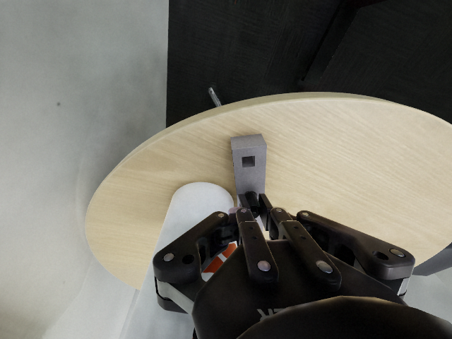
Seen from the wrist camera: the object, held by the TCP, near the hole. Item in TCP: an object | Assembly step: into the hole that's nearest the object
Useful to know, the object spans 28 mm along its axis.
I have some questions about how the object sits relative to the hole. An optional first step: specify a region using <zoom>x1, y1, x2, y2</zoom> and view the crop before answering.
<zoom>190, 160, 290, 260</zoom>
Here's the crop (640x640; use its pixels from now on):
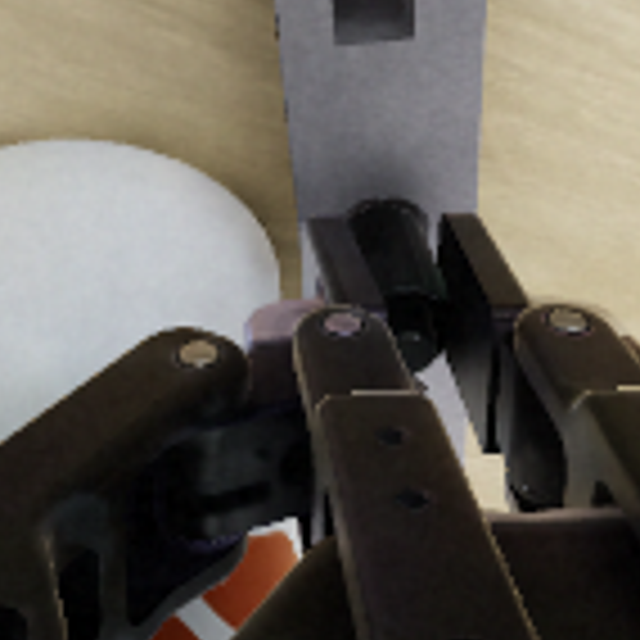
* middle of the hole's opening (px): (381, 232)
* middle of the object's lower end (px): (380, 238)
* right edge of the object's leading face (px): (423, 230)
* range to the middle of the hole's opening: 18.9 cm
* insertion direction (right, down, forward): [-0.02, -0.60, 0.80]
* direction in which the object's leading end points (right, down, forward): [-0.02, -0.50, 0.87]
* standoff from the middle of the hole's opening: 5.2 mm
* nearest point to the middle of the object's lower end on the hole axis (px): (385, 253)
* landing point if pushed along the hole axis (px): (376, 217)
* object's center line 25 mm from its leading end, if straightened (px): (402, 355)
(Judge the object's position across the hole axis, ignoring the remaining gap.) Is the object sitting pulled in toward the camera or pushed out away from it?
Pulled in toward the camera, 4.0 mm.
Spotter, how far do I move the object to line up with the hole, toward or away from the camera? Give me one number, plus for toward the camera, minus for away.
-4.0 mm
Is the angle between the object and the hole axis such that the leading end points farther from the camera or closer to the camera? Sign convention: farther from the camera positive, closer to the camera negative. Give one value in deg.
7
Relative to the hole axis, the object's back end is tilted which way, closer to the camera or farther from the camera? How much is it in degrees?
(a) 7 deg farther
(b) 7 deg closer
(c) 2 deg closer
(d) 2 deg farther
b
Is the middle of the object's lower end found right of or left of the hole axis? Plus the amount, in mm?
left, 0.4 mm
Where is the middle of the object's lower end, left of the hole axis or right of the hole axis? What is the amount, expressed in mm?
left, 0.4 mm
